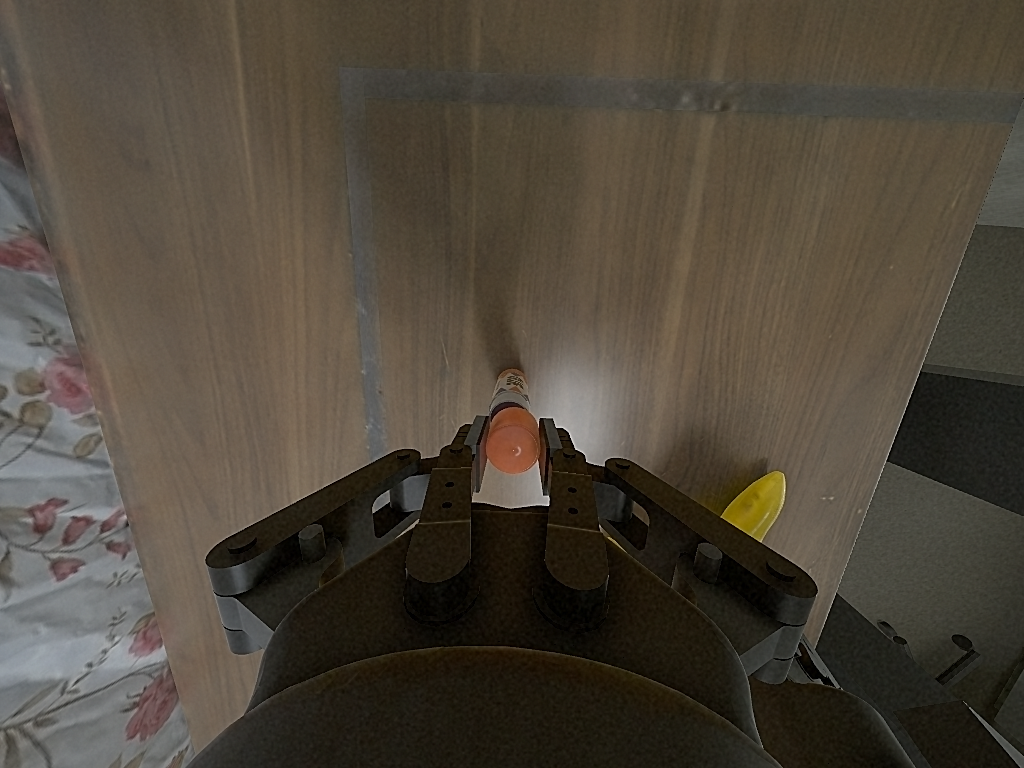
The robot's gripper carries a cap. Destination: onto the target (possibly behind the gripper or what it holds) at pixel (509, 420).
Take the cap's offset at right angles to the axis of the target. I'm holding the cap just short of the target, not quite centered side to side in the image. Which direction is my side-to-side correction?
Leftward.
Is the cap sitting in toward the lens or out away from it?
out
